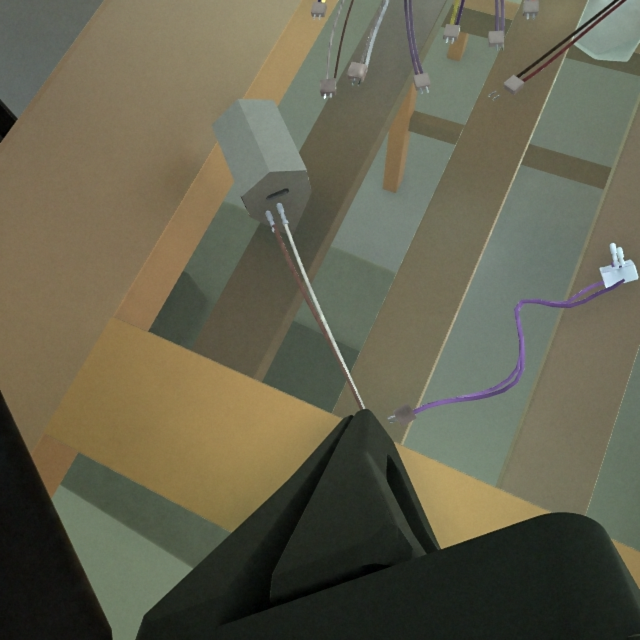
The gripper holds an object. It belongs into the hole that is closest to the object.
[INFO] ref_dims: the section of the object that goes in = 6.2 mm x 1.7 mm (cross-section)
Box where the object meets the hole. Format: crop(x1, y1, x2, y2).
crop(210, 160, 350, 300)
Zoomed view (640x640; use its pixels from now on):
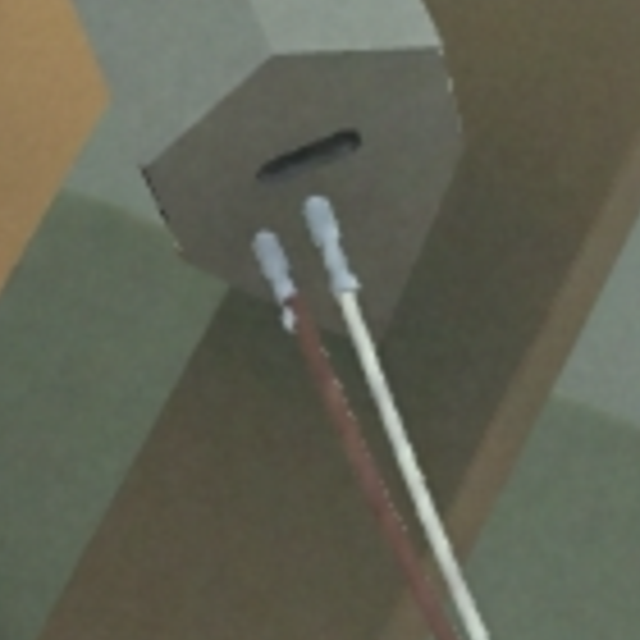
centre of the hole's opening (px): (309, 158)
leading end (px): (286, 216)
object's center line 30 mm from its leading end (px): (450, 602)
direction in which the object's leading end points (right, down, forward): [-0.37, -0.88, 0.29]
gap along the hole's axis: 4 mm
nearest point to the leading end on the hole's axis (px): (327, 198)
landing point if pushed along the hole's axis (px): (268, 175)
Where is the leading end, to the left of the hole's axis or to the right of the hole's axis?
left
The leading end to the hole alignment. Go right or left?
right
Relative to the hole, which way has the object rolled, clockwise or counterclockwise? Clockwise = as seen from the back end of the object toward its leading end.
counterclockwise
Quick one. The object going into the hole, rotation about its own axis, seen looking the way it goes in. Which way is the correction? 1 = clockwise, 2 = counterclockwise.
1
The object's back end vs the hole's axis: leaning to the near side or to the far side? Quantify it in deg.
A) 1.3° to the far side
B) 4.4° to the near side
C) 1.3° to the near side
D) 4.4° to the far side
D
